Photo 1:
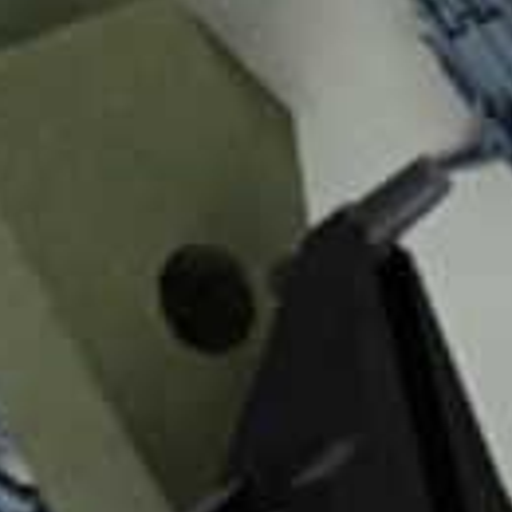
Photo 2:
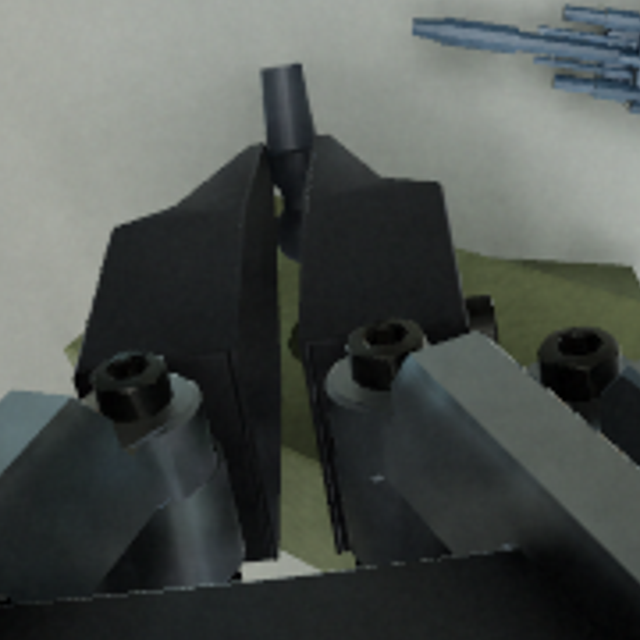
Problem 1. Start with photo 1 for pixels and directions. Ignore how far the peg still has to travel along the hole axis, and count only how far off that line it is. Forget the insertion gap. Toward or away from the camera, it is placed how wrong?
Too much toward the camera

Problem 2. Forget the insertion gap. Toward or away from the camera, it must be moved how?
Away from the camera

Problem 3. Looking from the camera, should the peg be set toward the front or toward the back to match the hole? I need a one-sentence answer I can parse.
It should be set toward the back.

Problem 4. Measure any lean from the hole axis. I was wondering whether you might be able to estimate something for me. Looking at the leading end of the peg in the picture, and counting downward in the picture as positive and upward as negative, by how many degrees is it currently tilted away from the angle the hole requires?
+13°

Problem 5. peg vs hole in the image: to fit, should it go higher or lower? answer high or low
high

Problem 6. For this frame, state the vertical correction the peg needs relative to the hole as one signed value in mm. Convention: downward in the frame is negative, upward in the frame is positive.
+3.4 mm

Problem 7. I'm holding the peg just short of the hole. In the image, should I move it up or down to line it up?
up

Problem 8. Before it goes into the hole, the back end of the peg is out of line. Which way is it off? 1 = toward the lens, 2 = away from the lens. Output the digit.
2

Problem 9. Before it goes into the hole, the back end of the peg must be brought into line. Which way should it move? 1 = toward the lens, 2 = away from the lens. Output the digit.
1
